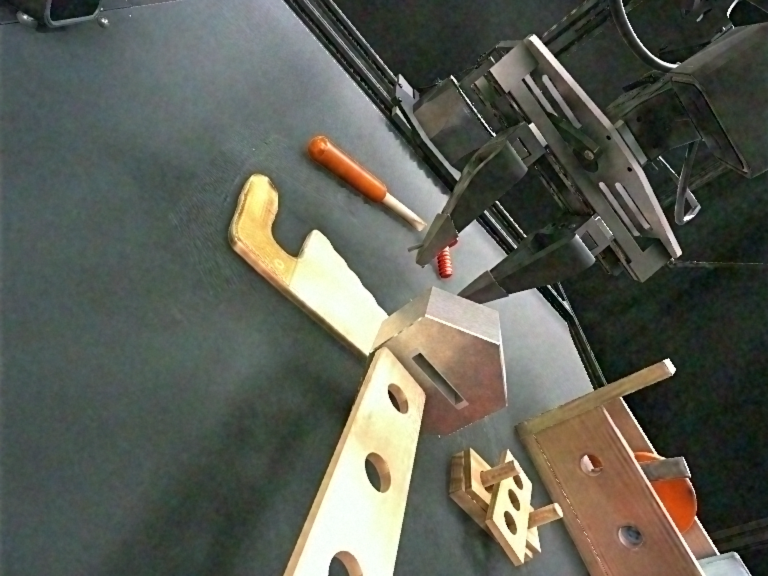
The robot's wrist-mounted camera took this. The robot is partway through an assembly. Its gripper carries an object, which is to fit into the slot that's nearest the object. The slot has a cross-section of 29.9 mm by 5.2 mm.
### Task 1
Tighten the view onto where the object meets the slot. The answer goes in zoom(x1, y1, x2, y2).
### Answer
zoom(200, 176, 600, 576)
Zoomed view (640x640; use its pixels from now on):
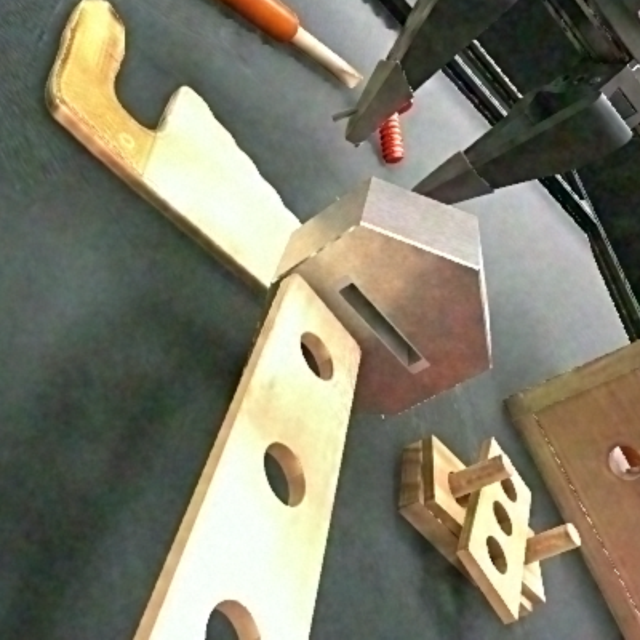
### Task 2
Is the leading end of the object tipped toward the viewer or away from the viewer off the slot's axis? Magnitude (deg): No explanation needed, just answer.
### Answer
Away, 3°
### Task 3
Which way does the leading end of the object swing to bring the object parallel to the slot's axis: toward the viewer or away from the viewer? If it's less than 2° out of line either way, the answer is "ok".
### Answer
Toward
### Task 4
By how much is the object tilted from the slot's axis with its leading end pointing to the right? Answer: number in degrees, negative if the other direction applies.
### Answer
0
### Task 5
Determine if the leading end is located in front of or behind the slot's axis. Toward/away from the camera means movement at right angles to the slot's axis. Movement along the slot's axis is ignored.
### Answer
In front
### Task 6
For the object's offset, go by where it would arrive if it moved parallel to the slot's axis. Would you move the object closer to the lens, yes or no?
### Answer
No
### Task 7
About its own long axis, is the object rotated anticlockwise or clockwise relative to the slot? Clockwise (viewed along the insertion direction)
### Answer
Clockwise
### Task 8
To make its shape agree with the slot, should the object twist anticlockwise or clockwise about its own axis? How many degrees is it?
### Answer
Anticlockwise, 2°
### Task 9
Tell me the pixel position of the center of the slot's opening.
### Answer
[380, 325]
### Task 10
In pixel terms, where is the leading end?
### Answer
[322, 313]
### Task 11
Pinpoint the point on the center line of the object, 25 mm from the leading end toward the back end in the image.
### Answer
[306, 371]
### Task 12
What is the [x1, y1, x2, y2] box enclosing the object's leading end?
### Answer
[283, 269, 361, 354]
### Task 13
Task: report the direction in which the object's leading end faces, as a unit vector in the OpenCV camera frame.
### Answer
[0.19, -0.38, 0.90]
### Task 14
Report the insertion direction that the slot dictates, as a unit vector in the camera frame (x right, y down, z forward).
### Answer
[0.20, -0.43, 0.88]
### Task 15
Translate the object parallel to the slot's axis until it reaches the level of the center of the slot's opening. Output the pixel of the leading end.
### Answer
[324, 308]
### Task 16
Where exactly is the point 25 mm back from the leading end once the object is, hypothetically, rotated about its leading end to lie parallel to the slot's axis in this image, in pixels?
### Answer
[304, 375]
